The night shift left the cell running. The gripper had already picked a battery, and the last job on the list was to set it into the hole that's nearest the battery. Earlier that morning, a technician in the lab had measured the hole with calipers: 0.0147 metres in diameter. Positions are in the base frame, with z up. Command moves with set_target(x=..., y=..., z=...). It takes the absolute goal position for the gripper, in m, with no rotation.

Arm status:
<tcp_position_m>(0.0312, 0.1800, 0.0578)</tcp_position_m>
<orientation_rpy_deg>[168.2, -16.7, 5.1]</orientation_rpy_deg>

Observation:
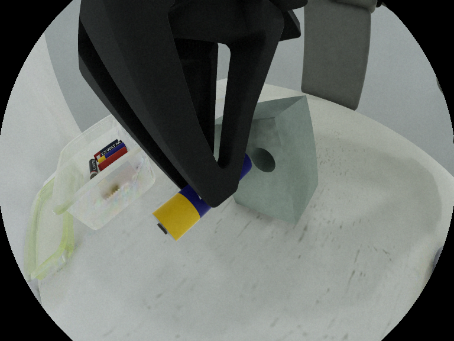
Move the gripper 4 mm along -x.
set_target(x=0.0272, y=0.1800, z=0.0578)
